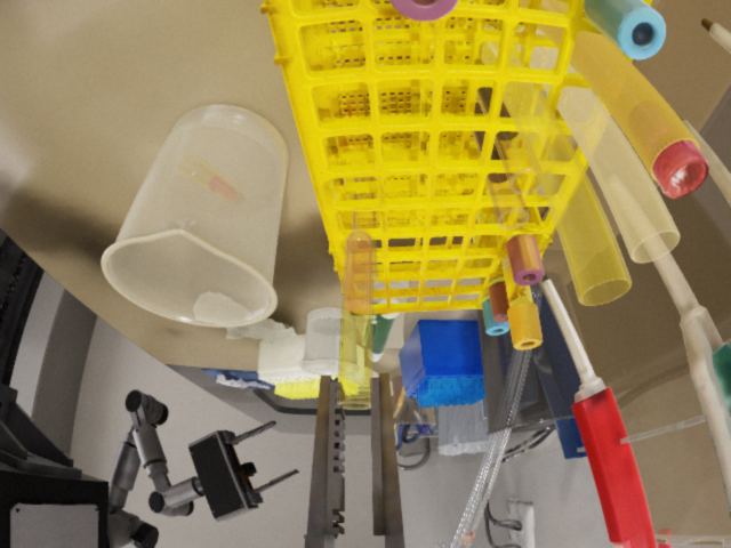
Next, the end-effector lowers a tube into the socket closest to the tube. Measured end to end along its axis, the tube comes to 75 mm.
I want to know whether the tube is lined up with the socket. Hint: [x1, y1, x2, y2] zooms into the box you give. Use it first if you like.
[290, 170, 440, 320]
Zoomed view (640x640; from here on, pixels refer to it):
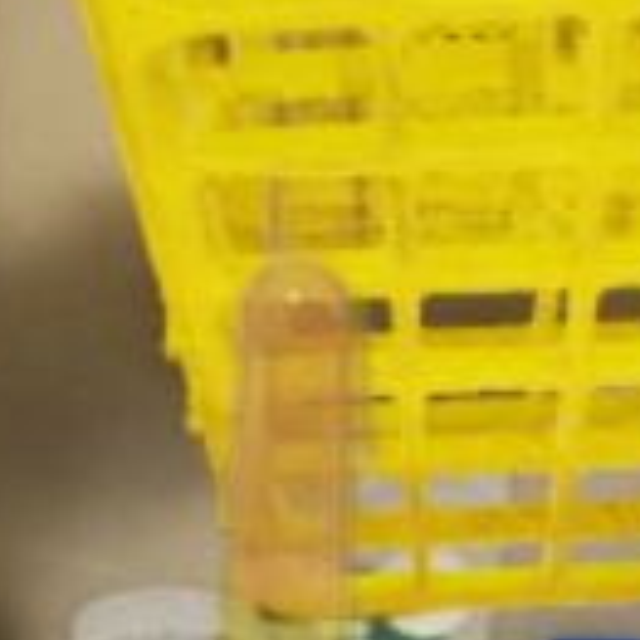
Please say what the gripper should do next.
Shift the tube 3 mm to the near side. Then guide it straight in.
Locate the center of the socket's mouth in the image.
(301, 234)
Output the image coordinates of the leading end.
(299, 263)
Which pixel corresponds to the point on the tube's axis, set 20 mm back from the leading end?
(293, 428)
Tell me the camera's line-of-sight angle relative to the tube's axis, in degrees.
51°
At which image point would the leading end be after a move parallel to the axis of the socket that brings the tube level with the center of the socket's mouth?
(299, 251)
